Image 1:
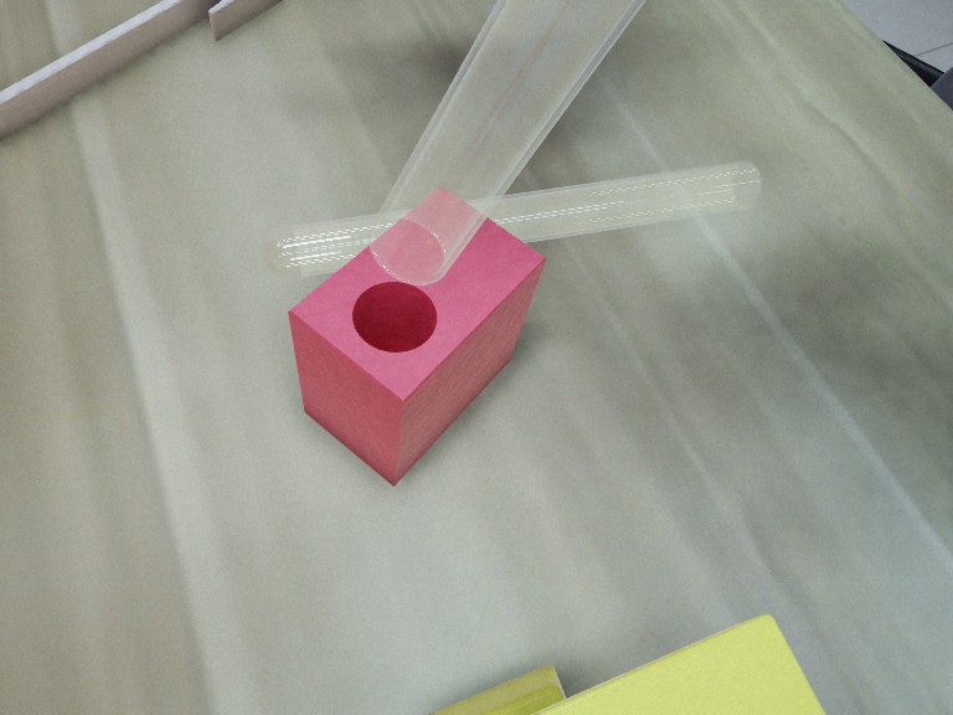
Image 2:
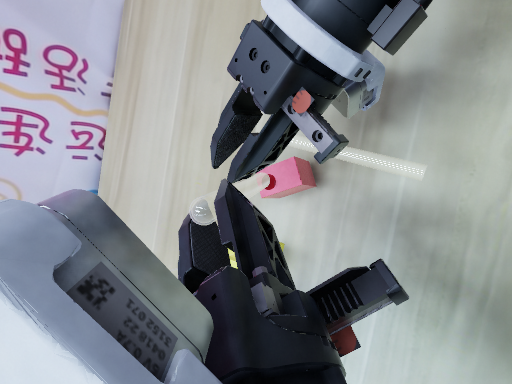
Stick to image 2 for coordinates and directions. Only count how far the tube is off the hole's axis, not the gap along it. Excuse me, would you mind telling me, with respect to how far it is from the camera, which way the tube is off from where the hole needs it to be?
Too near the camera
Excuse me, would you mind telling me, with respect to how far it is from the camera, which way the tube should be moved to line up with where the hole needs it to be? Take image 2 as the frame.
Farther from the camera
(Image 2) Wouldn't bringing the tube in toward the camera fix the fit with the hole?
No
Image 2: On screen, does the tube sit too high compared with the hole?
Yes
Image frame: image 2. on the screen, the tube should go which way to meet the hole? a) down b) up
a
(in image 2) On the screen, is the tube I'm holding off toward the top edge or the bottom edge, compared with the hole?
top
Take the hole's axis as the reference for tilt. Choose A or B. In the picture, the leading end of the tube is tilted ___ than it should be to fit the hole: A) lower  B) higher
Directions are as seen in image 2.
B
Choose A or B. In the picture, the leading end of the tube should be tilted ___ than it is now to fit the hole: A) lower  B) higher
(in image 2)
A
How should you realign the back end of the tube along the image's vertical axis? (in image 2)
Tilt it up
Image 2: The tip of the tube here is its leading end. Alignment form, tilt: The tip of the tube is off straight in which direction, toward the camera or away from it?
The tip is off straight by 18° away from the camera.
